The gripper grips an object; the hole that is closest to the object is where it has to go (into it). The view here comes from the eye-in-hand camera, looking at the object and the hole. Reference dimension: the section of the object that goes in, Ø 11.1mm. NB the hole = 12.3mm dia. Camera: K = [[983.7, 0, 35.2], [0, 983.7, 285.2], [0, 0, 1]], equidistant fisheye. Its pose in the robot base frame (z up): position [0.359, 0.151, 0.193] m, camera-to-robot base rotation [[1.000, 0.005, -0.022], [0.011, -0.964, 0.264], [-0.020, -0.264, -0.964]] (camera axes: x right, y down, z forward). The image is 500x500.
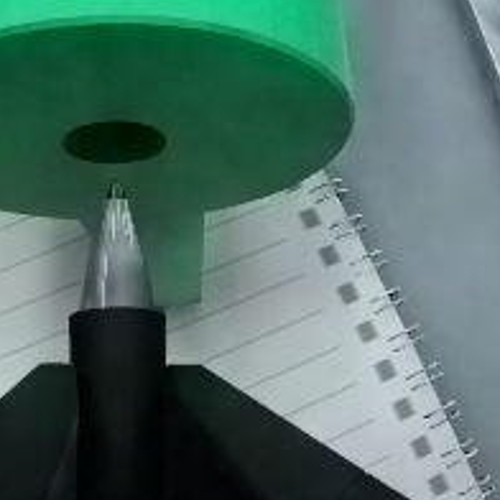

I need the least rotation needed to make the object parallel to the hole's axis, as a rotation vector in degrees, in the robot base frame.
[-1, 0, 0]
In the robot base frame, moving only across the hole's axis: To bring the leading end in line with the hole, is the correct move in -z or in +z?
+z
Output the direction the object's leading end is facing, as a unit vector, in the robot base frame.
[0.00, 1.00, 0.02]
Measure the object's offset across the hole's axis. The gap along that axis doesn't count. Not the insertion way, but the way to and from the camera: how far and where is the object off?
4.6 mm too far from the camera
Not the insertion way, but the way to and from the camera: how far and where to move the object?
4.6 mm closer to the camera
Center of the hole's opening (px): (114, 143)
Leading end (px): (116, 179)
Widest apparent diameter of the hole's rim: 106 px
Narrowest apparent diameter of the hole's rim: 42 px
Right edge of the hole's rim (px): (167, 142)
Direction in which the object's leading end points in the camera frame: [0.01, -0.97, 0.25]
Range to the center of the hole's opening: 11.4 cm
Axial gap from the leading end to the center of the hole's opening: 2.7 mm
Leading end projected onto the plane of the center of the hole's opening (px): (115, 158)
